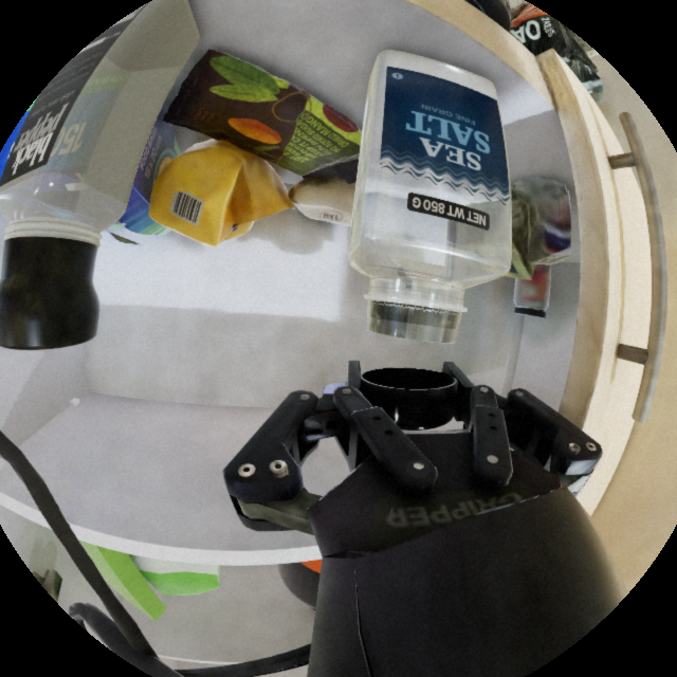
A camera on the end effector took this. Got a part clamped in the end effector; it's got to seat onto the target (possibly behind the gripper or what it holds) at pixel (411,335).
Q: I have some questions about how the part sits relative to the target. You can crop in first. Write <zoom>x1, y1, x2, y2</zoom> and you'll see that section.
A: <zoom>310, 300, 470, 460</zoom>
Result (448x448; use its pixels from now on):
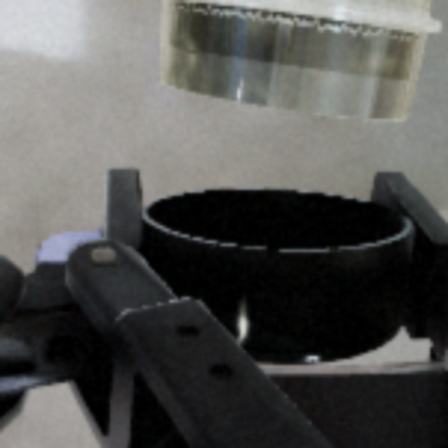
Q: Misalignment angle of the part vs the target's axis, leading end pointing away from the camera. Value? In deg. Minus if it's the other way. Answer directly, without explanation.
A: 1
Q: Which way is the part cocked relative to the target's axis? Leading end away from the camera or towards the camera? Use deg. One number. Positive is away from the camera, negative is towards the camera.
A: 1
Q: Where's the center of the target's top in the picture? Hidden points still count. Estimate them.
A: (283, 97)
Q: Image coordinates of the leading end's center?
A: (276, 214)
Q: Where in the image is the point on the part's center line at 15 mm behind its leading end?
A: (271, 286)
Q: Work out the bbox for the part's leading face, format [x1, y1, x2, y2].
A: [139, 187, 414, 251]
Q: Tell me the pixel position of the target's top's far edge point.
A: (285, 88)
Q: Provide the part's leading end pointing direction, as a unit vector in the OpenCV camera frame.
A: [0.02, -1.00, -0.08]
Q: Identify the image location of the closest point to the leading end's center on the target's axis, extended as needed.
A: (265, 213)
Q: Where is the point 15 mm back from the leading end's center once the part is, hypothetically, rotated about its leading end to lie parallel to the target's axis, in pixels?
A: (263, 285)
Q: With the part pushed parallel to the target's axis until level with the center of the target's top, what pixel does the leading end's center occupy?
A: (295, 99)
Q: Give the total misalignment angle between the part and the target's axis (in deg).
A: 6
